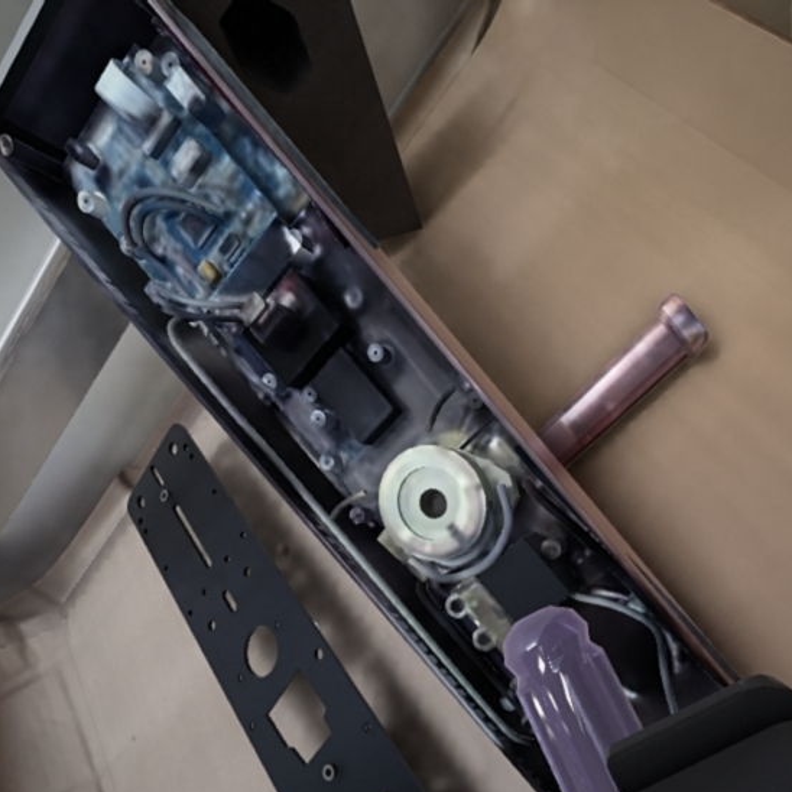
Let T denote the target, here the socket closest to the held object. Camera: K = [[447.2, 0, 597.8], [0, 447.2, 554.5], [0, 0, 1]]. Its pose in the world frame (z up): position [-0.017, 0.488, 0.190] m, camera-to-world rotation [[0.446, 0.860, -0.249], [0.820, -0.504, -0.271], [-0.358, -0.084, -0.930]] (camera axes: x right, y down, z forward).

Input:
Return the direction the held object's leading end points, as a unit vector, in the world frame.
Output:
[-0.99, 0.03, 0.10]
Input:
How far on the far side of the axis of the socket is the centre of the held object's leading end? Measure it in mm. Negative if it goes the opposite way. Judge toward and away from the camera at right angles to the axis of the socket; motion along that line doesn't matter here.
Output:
-3
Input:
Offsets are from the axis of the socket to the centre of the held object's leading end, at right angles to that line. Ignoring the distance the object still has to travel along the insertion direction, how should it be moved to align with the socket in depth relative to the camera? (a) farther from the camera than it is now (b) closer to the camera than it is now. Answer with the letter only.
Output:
a
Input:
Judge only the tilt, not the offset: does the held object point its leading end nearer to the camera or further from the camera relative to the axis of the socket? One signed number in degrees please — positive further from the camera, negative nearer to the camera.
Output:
-6.1
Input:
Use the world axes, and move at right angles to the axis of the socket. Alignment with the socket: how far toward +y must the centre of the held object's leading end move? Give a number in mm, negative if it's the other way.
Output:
-2
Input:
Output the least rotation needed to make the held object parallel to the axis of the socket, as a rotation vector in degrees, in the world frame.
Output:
[0, -6, 2]
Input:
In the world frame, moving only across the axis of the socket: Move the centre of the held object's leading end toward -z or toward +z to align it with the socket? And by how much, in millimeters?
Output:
2 mm -z
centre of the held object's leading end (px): (532, 615)
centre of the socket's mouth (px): (268, 46)
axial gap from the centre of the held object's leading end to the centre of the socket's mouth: 254 mm
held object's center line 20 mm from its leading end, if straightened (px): (566, 689)
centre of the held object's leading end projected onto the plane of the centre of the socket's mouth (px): (267, 36)
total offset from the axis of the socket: 3 mm
